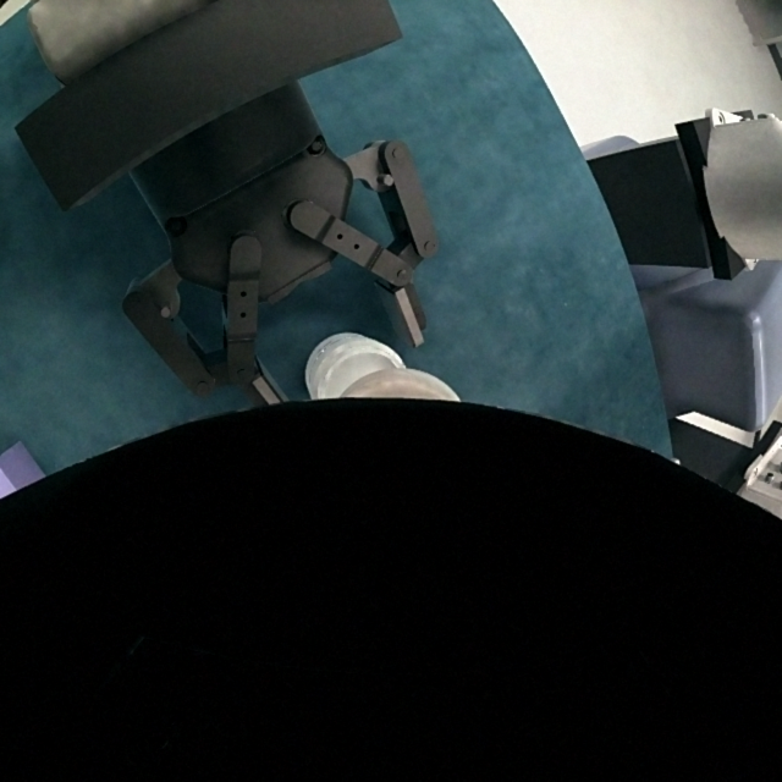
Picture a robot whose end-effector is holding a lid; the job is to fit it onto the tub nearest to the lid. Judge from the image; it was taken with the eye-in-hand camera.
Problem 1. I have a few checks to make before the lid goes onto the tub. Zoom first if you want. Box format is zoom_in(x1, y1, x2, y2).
zoom_in(280, 300, 560, 580)
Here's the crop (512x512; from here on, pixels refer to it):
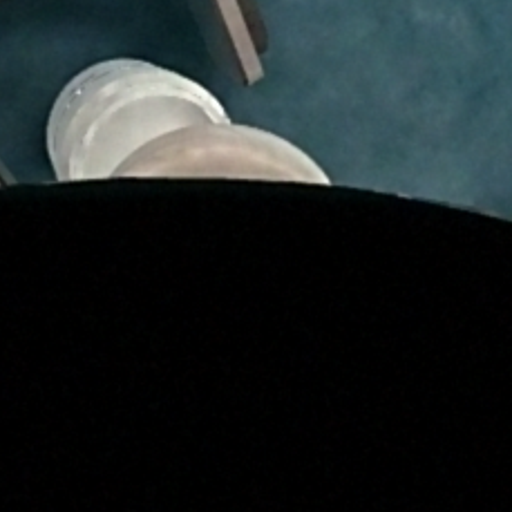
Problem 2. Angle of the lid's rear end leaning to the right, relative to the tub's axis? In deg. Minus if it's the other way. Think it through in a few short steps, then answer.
Leading end at (217, 248)
10 mm back along its center line: (217, 270)
If it were straight, that would be at (233, 266)
The difference has a component of 15.2 px to the left
At about 4.77 px/mm, that's 15.2 / 4.77 = 3.2 mm
Its rear end leans asin(3.2 / 10) = 19° that way, so its leading end points to the right
Answer: -19
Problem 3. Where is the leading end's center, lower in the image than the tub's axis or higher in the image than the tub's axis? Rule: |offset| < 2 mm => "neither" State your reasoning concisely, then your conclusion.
Leading end at (217, 248), tub at (159, 172)
Gap along the axis ≈ 39.7 mm
Pushed straight on, it lands at (168, 195)
Its miss has a component of 23.7 px toward the bottom of the picture
Scale that way ≈ 3.71 px/mm
Offset = 23.7 / 3.71 = 6.4 mm
Answer: lower
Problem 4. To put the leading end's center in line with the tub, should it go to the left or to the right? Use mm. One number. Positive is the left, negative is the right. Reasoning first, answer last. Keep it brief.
Leading end at (217, 248), tub at (159, 172)
Gap along the axis ≈ 39.7 mm
Pushed straight on, it lands at (168, 195)
Its miss has a component of 8.6 px to the right
Scale that way ≈ 3.75 px/mm
Offset = 8.6 / 3.75 = 2.3 mm
Answer: 2.3
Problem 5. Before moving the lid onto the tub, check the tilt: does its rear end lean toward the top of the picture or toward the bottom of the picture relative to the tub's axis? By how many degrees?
4 degrees down
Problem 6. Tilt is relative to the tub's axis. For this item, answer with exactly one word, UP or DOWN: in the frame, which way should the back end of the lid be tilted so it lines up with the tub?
UP
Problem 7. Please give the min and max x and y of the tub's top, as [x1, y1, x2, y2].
[74, 87, 238, 252]
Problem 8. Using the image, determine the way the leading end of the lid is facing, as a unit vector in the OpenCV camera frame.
[0.02, -0.32, 0.95]
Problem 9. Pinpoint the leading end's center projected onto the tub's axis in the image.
(207, 221)
